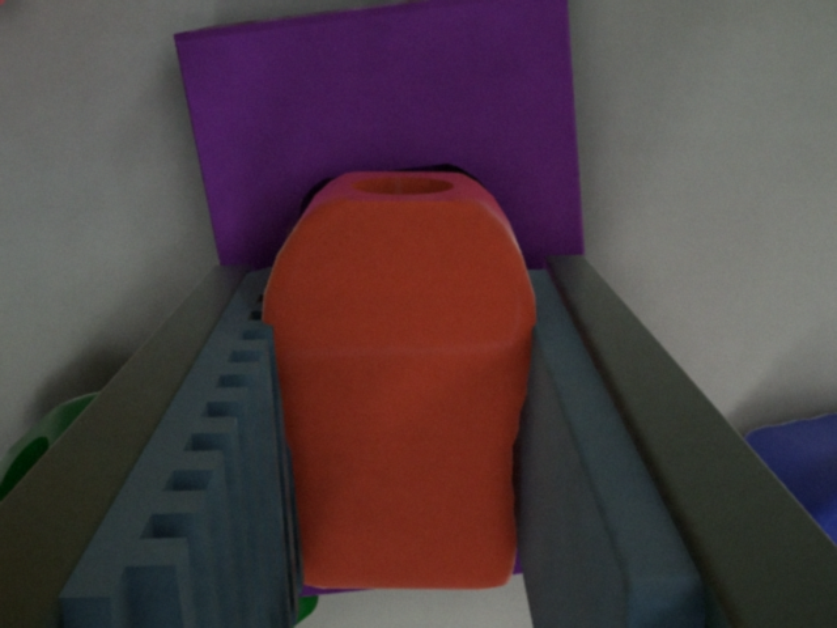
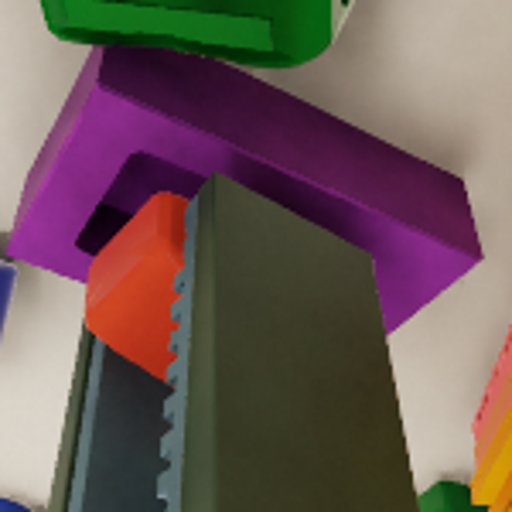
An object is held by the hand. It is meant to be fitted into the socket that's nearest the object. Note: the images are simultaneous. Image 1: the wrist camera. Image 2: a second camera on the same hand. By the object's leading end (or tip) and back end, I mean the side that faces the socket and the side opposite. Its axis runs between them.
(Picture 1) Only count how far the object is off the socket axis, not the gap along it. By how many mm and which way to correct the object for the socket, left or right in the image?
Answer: 0.6 mm right

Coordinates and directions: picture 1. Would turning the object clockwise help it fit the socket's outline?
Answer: No.

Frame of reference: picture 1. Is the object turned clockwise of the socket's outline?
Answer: Yes.

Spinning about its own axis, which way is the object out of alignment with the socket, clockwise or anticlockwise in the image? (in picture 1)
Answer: It's out clockwise.

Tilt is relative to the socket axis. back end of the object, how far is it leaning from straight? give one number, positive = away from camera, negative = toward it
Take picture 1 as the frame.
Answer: -2°

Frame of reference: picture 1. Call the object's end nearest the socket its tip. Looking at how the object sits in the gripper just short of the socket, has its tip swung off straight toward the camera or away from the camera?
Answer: Its tip has swung 2° away from the camera.

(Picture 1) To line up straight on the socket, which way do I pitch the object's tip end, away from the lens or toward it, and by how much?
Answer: Toward the lens, 2°

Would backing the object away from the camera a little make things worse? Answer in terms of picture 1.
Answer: No

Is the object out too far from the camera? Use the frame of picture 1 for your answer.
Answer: No

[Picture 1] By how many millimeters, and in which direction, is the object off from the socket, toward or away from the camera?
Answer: 1.6 mm toward the camera
